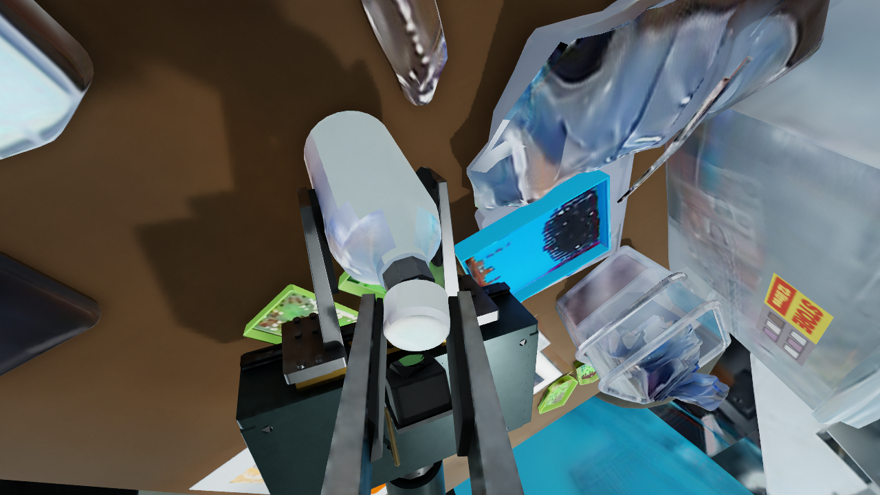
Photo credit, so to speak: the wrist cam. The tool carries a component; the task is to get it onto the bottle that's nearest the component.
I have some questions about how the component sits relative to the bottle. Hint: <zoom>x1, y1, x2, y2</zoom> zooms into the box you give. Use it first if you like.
<zoom>360, 250, 460, 350</zoom>
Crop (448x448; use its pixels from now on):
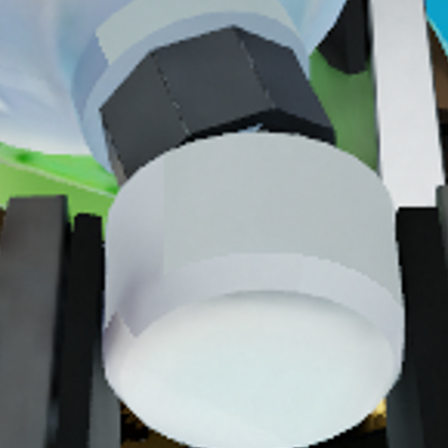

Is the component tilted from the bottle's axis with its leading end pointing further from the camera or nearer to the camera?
Further

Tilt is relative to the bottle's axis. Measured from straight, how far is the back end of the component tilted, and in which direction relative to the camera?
6°, toward the camera

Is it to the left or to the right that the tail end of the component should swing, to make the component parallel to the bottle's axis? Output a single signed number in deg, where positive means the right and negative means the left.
17

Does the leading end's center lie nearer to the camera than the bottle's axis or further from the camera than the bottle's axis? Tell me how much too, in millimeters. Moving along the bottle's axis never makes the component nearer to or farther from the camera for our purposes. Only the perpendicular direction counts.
1.1 mm further

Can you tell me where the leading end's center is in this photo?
(252, 232)

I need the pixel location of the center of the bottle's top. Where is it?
(239, 189)

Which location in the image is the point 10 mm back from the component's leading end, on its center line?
(256, 341)

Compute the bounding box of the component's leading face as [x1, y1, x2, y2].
[106, 133, 396, 322]

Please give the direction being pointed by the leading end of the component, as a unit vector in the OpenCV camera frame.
[-0.08, -0.67, 0.74]

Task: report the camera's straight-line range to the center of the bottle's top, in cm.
13.2 cm

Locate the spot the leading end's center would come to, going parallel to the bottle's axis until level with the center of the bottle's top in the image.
(237, 200)
